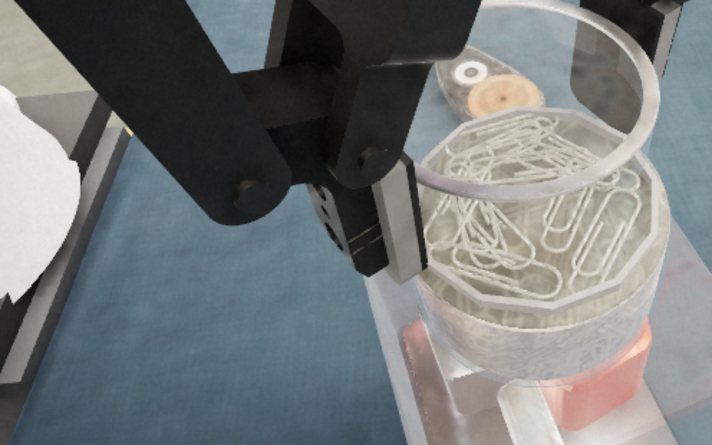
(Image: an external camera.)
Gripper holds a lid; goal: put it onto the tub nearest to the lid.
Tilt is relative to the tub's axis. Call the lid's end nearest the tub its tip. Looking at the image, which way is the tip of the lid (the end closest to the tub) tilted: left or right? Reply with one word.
left

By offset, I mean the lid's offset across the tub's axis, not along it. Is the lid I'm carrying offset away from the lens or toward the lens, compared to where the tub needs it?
It's offset away from the lens.

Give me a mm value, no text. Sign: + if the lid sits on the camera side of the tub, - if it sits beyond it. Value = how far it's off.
-12

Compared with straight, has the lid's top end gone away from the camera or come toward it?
Away

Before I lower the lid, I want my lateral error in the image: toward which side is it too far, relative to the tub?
The left.

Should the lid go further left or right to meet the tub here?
right

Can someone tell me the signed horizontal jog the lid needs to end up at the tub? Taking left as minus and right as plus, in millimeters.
+5 mm
